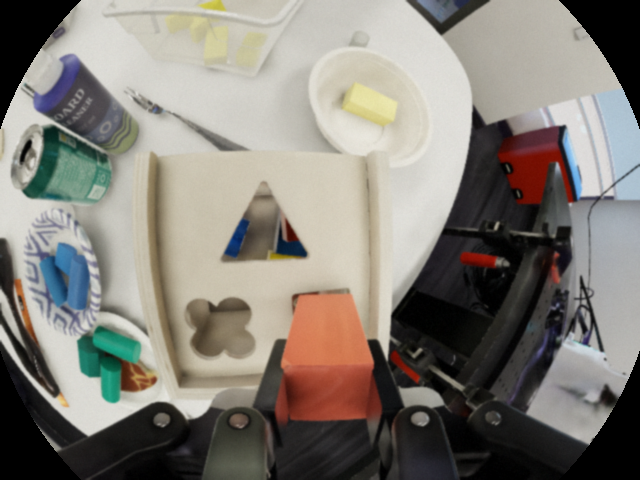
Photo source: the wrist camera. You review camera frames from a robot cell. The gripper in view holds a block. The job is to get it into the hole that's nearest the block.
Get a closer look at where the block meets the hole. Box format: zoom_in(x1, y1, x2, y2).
zoom_in(230, 230, 440, 440)
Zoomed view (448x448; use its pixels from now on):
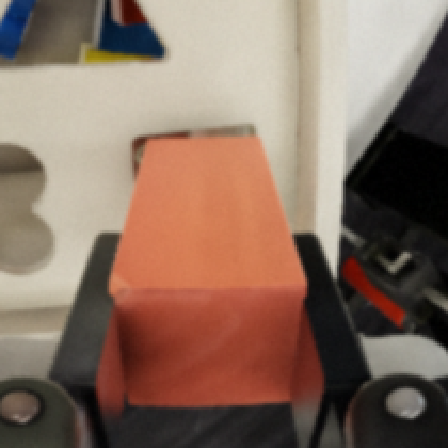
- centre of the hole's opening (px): (197, 190)
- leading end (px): (205, 186)
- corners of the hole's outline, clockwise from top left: (131, 137), (255, 122), (255, 233), (140, 253)
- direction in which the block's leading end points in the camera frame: [0.01, -0.15, 0.99]
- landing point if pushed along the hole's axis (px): (196, 176)
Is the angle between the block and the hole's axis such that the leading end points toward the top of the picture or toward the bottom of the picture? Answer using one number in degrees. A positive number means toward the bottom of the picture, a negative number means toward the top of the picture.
-5
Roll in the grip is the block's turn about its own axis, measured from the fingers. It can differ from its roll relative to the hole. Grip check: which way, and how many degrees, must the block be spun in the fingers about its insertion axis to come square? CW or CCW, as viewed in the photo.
CW 2°
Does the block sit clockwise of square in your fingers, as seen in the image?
No
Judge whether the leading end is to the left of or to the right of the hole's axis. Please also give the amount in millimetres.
left, 0.4 mm
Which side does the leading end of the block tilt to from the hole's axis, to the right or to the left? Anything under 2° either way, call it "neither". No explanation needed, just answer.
right
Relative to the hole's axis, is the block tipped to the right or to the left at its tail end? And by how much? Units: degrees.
left, 17°
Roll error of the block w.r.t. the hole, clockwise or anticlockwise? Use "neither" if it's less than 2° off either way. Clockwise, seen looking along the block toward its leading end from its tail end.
neither
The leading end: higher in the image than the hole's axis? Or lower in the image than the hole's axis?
higher
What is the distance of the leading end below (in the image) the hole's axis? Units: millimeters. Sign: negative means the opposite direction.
-4.1
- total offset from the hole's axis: 4.1 mm
